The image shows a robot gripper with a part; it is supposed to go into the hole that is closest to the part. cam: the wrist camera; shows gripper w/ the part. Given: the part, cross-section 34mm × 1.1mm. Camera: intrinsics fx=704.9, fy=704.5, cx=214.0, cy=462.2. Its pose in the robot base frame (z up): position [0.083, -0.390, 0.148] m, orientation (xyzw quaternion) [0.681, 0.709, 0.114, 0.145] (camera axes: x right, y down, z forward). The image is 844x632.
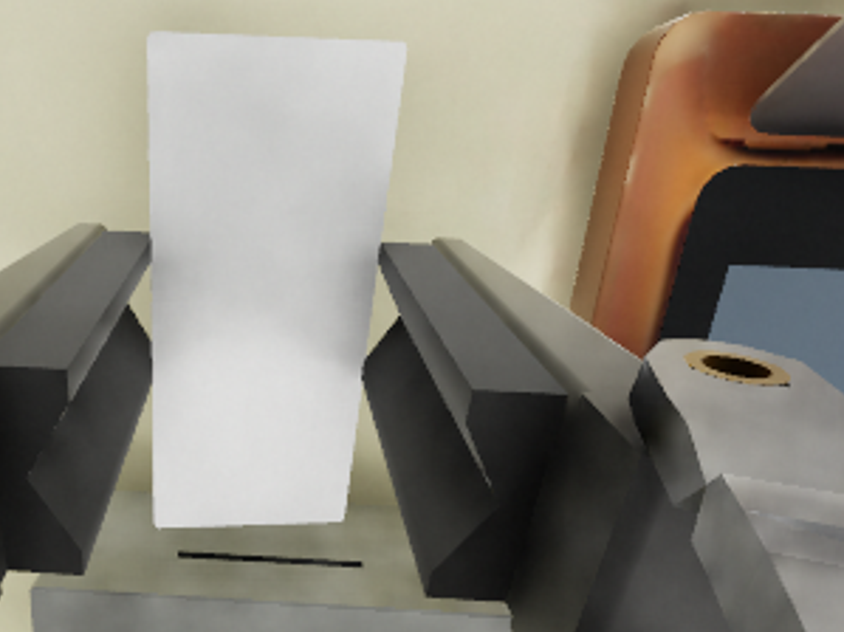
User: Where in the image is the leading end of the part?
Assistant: [249, 523]

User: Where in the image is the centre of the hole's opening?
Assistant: [269, 559]

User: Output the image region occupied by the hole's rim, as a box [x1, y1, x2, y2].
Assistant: [176, 551, 363, 568]

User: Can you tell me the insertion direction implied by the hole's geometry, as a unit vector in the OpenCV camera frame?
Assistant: [-0.03, 0.93, 0.36]

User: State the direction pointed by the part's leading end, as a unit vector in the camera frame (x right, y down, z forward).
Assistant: [-0.03, 0.88, 0.46]

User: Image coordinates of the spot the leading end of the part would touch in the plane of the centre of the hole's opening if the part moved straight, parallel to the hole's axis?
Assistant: [247, 573]

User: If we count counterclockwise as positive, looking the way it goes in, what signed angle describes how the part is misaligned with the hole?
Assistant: 10°

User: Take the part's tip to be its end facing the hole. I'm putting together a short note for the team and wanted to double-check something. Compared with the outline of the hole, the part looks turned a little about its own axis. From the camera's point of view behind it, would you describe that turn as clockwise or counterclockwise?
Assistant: Counterclockwise

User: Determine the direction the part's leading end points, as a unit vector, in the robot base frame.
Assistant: [0.99, 0.00, -0.11]

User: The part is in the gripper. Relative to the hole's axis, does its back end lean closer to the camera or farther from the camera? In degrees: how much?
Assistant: 7 degrees closer

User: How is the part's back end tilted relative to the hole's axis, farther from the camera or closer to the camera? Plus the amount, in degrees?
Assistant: 7 degrees closer

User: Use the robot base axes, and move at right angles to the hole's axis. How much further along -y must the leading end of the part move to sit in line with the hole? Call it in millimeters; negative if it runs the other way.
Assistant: -4

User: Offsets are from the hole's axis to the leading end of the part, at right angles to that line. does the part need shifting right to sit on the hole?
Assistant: yes

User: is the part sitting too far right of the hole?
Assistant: no

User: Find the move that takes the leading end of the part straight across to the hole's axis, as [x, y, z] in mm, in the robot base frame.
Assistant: [0.0, 4.2, -5.5]

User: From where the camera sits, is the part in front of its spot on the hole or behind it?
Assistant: in front

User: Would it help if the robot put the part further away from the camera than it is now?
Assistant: Yes
